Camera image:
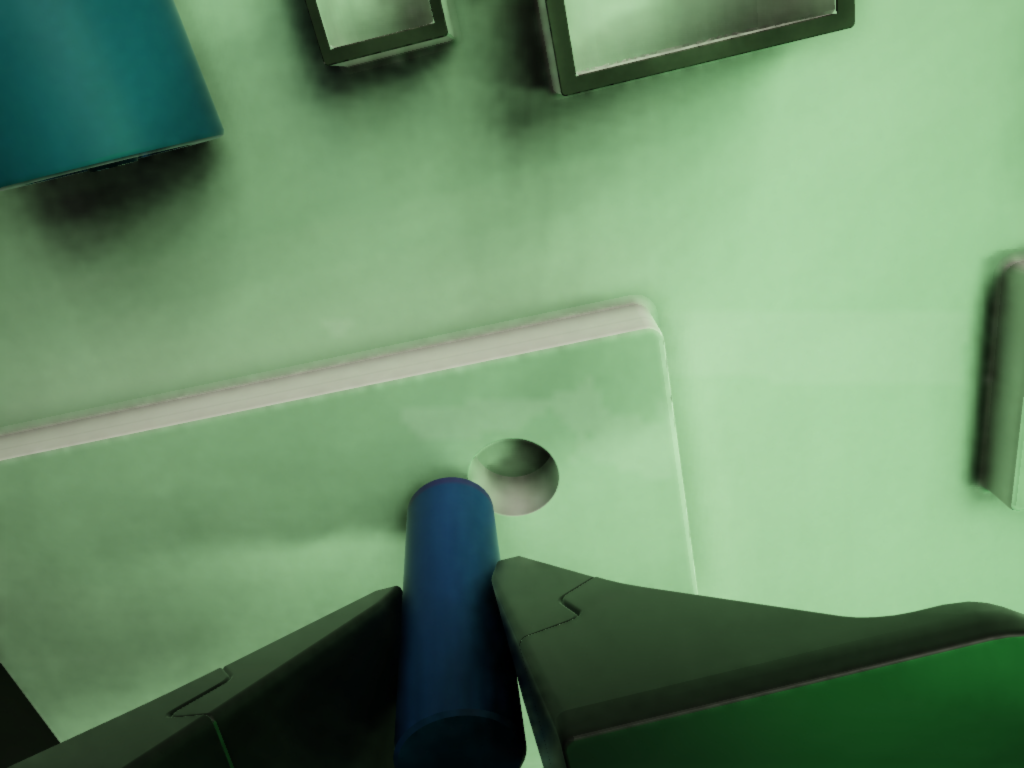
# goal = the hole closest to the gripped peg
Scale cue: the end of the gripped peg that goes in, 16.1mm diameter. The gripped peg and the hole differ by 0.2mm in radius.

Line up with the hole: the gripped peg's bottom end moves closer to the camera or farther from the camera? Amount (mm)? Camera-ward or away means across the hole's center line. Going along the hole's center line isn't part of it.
Closer, 6.9 mm
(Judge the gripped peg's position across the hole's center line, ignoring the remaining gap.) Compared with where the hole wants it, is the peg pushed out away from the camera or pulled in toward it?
Pushed out
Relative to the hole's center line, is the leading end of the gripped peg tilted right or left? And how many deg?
Left, 6°
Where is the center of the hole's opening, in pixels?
x=513, y=478
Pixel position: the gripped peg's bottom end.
x=450, y=512
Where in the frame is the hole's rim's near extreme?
x=516, y=439
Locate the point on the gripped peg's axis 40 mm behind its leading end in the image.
x=456, y=691
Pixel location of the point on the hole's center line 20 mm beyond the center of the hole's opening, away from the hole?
x=513, y=547
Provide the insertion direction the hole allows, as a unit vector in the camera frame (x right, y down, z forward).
[0.00, -0.42, 0.91]
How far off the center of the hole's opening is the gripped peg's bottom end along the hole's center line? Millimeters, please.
2.2 mm
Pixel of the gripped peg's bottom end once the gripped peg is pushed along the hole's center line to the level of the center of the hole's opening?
x=451, y=505
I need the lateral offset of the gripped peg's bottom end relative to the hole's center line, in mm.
13.1 mm
